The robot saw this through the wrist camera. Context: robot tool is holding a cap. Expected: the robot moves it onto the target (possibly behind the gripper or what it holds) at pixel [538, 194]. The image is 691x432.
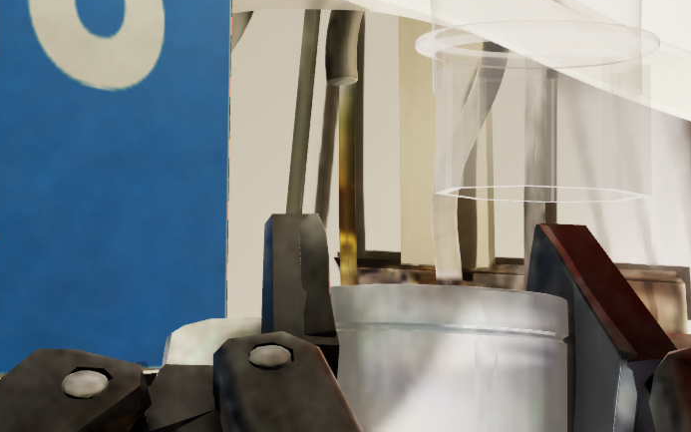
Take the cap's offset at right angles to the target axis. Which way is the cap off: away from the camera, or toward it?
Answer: toward
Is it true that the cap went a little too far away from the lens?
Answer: No
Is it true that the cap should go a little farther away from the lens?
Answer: Yes
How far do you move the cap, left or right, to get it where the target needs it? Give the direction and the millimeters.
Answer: 12 mm right
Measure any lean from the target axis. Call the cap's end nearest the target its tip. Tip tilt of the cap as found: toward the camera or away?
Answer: As found, the tip is tilted 5° away from the camera.
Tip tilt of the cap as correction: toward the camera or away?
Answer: As correction, the tip should be tilted 5° toward the camera.
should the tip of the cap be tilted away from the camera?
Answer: no
